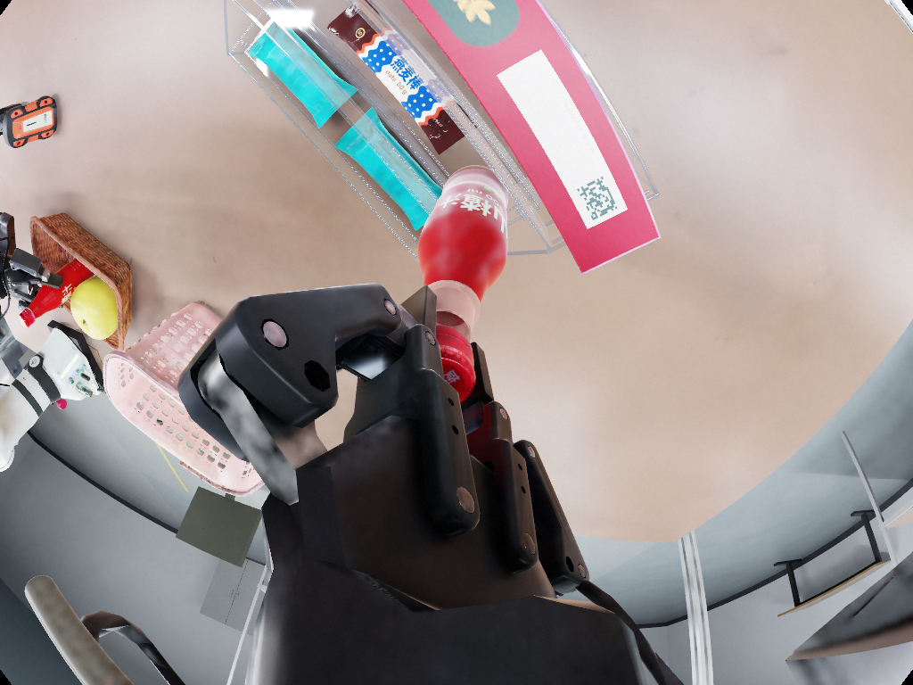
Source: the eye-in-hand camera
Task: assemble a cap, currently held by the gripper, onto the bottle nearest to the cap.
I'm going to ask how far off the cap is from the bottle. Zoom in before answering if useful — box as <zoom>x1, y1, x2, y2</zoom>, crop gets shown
<zoom>370, 280, 510, 420</zoom>
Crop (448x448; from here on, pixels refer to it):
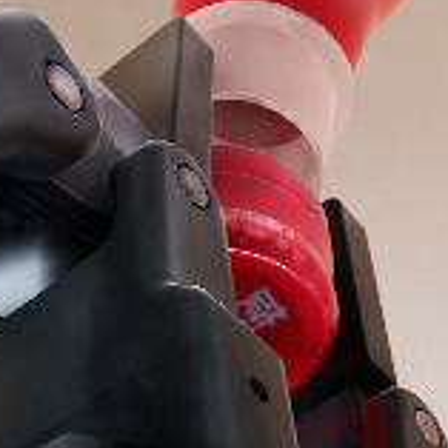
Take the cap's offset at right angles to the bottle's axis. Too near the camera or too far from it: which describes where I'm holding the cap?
Too far from it.
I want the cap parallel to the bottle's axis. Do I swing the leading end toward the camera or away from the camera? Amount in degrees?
9° toward
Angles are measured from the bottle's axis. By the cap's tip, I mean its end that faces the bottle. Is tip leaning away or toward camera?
away
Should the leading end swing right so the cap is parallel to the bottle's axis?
Yes
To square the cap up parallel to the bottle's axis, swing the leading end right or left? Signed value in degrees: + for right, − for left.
7
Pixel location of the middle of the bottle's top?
(234, 167)
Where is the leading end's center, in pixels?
(215, 238)
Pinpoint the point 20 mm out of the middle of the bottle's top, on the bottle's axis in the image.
(209, 272)
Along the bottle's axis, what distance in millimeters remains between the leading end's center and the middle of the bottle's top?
11.3 mm
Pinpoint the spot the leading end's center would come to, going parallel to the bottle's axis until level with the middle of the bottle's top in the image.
(229, 181)
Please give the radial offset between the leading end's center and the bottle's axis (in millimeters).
2.6
